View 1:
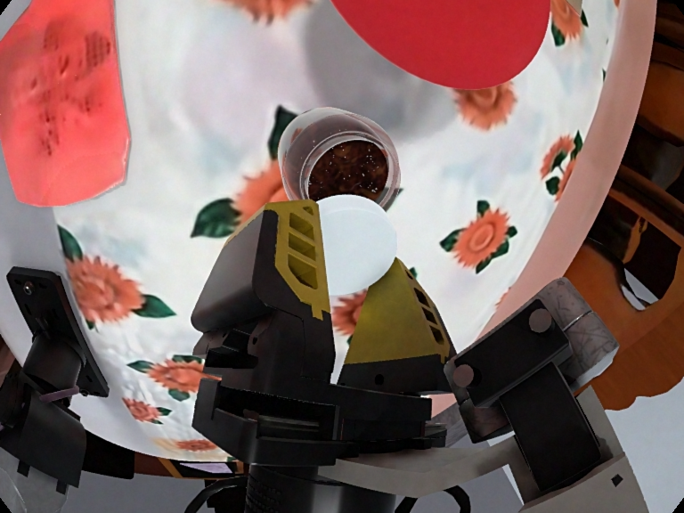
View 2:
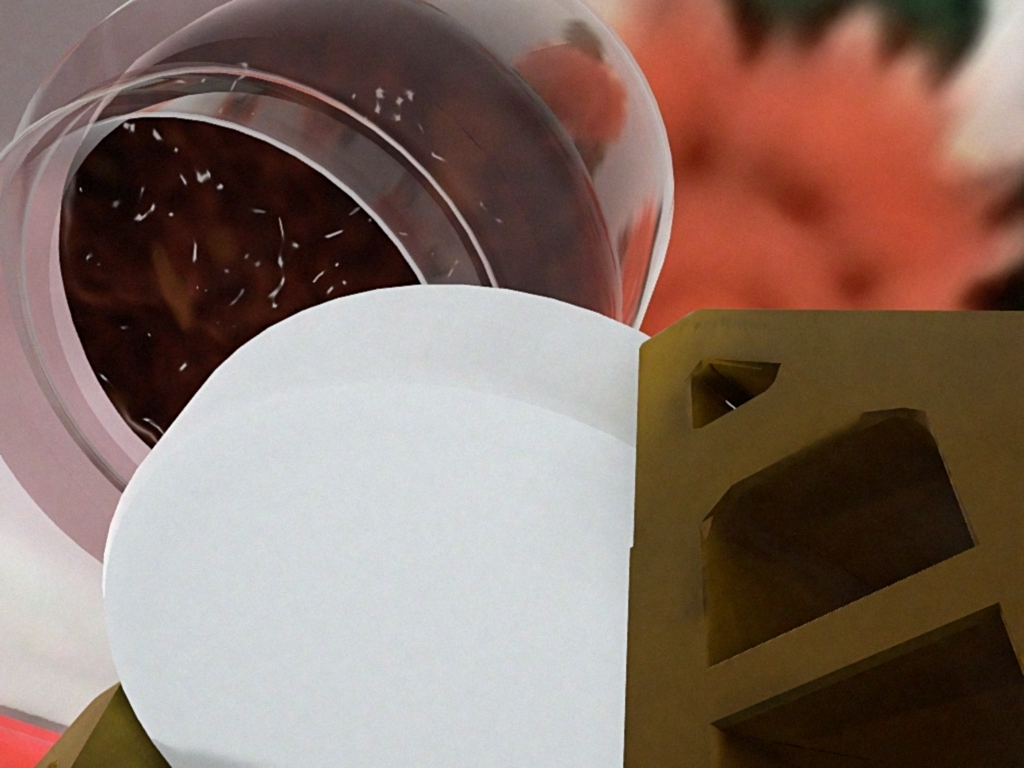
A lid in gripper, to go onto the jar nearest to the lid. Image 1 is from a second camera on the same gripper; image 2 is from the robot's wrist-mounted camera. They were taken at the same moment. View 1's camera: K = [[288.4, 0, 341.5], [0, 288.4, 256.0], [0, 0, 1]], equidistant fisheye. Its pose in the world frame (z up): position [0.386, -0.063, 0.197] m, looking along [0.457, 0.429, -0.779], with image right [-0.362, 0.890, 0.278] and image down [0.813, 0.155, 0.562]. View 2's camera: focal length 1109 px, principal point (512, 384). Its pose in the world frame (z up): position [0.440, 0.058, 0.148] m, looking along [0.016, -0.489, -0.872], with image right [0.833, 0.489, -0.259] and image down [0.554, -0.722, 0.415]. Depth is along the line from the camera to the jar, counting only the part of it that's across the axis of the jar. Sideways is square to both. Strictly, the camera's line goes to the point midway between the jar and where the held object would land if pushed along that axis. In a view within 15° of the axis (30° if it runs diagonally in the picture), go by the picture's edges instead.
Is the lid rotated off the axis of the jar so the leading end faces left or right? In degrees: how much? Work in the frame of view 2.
Left, 6 degrees

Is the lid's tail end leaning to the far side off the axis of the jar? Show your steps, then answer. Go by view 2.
Leading end at (482, 597)
10 mm back along its center line: (453, 685)
If it were straight, that would be at (445, 675)
The difference has a component of 3.1 px to the far side
At about 10.2 px/mm, that's 3.1 / 10.2 = 0.3 mm
Its tail end leans asin(0.3 / 10) = 2° that way, so its leading end points to the near side
Final answer: Yes
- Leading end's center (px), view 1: (340, 243)
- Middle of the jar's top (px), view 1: (355, 186)
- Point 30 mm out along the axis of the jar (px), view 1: (378, 212)
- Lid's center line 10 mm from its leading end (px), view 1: (344, 255)
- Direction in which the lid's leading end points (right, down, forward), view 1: [-0.20, -0.63, 0.75]
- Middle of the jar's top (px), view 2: (200, 389)
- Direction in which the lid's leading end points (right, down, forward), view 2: [0.19, -0.50, 0.85]
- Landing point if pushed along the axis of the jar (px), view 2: (500, 561)
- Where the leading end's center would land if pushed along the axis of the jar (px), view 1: (337, 237)
